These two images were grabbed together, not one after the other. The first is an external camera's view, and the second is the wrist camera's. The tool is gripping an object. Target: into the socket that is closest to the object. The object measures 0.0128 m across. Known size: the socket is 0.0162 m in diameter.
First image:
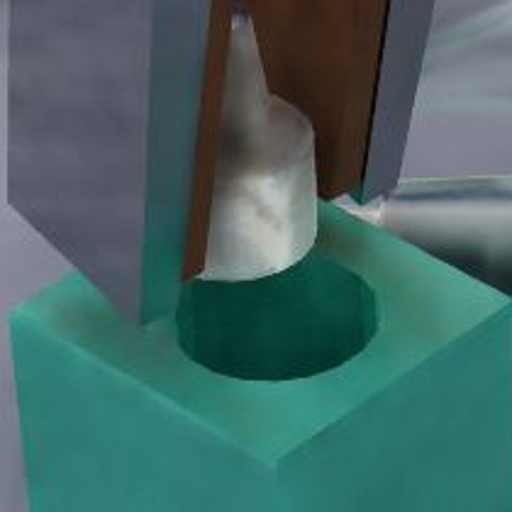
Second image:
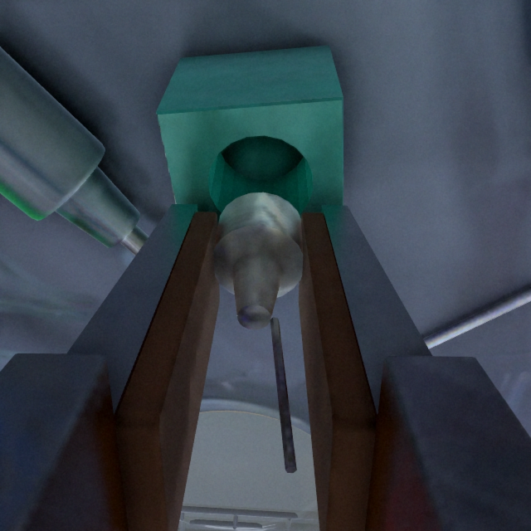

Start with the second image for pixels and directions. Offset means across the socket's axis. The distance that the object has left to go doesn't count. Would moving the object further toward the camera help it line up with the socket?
Yes
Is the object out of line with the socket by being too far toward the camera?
No
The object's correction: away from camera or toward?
Toward the camera.
